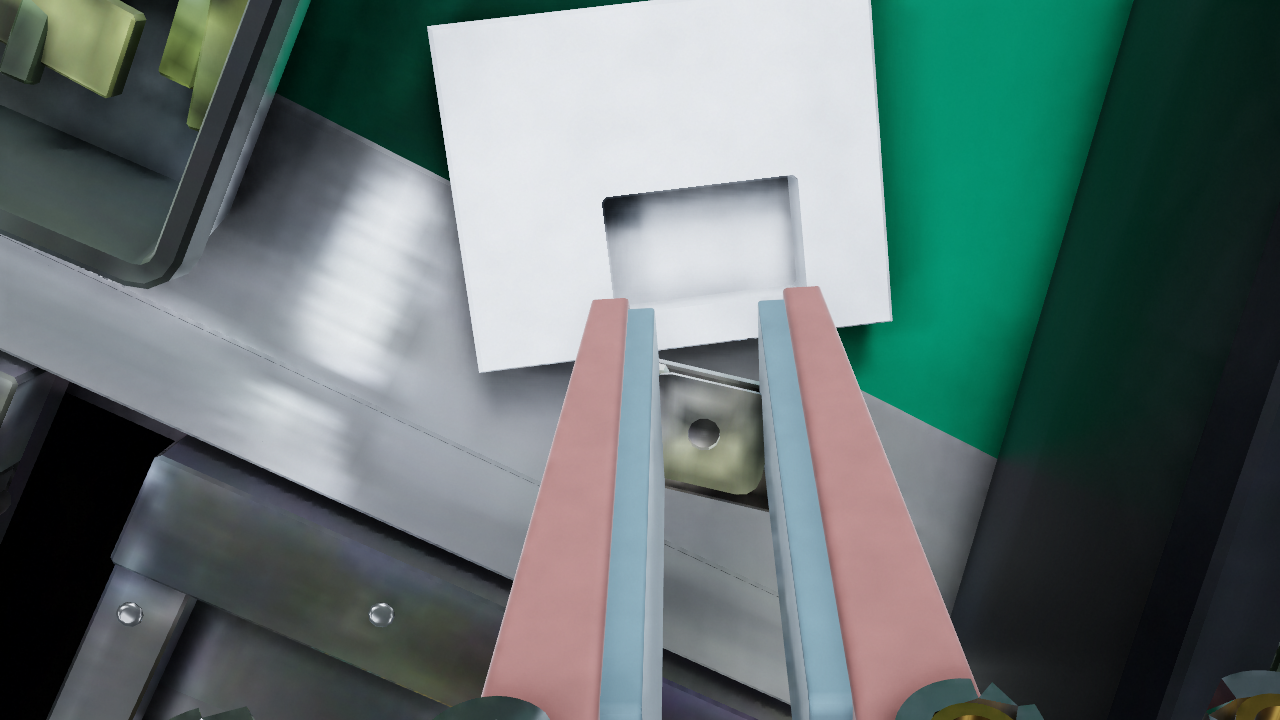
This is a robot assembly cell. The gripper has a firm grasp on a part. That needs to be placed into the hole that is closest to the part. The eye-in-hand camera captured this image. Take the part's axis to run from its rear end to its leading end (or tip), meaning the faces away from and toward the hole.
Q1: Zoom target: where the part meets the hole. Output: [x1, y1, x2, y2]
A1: [310, 50, 980, 720]
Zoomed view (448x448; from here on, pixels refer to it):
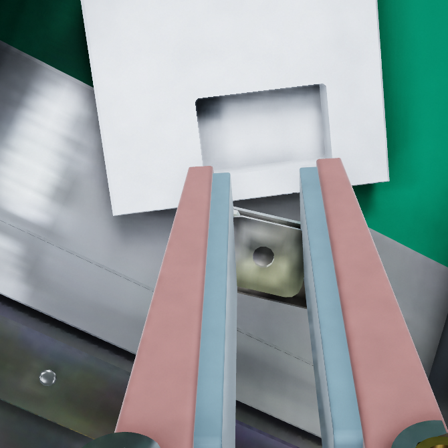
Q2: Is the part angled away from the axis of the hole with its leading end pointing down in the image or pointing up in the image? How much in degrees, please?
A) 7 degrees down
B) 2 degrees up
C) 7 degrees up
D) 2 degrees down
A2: A
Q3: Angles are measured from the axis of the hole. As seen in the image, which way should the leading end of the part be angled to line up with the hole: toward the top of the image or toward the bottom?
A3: top
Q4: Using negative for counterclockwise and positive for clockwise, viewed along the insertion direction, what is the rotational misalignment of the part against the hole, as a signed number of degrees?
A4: +19°
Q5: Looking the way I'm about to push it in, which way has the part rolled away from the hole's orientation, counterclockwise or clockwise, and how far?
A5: Clockwise, 19°.
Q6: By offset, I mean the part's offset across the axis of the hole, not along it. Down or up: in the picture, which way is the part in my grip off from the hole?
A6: down
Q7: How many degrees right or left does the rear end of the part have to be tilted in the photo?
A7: 7° right.
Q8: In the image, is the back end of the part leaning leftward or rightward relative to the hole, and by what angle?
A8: Leftward, 7°
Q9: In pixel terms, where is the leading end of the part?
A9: [256, 252]
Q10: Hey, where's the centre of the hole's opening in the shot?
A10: [264, 130]
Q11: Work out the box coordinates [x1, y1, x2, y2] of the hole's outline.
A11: [194, 83, 332, 177]
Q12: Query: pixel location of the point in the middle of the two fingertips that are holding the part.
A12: [267, 221]
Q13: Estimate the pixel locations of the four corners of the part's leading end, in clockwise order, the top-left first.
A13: [198, 198], [333, 229], [315, 305], [181, 274]
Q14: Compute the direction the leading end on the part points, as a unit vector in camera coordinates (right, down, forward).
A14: [0.06, -0.09, 0.99]
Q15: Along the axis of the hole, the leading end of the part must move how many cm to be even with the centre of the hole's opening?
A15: Can't tell exactly when looking along the axis: probably 1.6 to 3.4 cm. A side view would help.
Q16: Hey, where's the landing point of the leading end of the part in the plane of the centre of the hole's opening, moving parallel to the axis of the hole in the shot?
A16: [245, 224]
